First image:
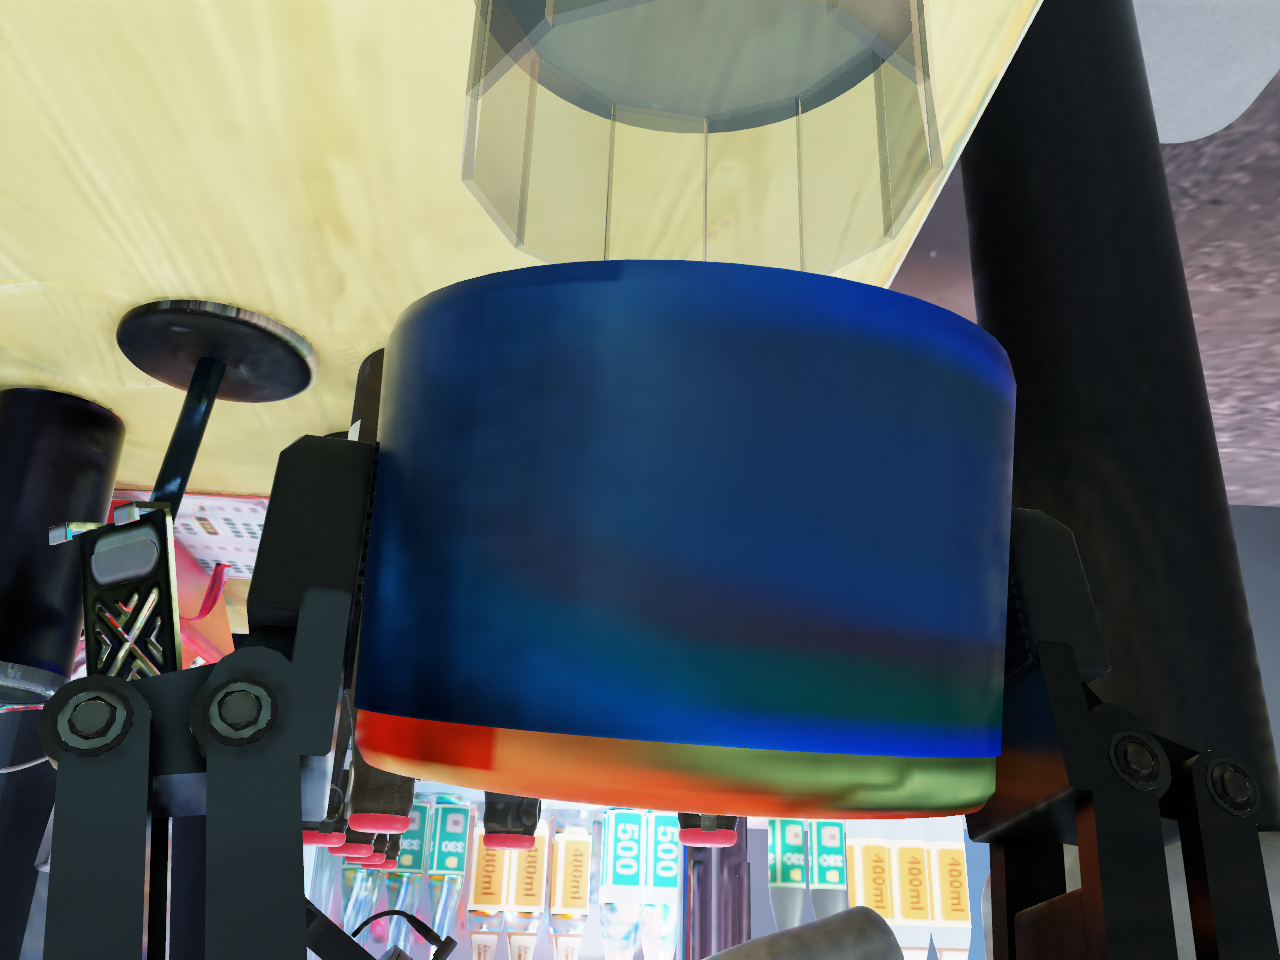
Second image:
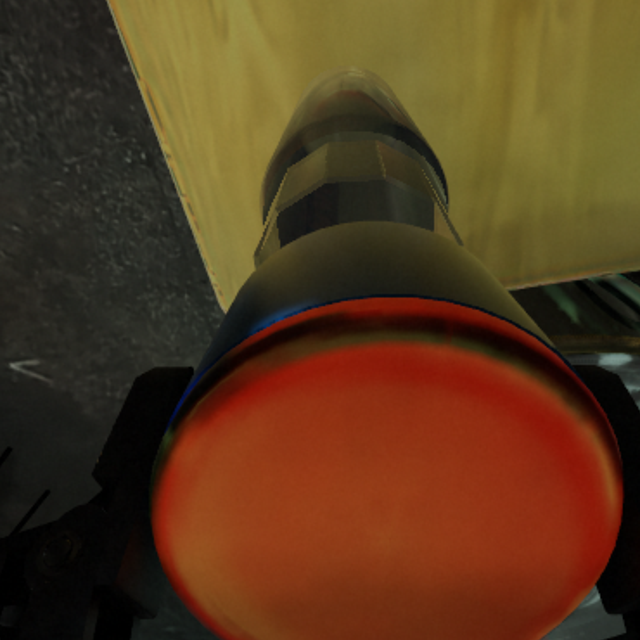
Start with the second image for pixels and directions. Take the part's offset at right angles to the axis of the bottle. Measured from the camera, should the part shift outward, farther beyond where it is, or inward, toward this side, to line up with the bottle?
Inward
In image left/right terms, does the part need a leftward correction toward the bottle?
Yes
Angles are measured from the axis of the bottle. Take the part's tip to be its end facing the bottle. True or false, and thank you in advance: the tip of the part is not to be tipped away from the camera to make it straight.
True
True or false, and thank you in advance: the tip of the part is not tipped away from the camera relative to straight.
False
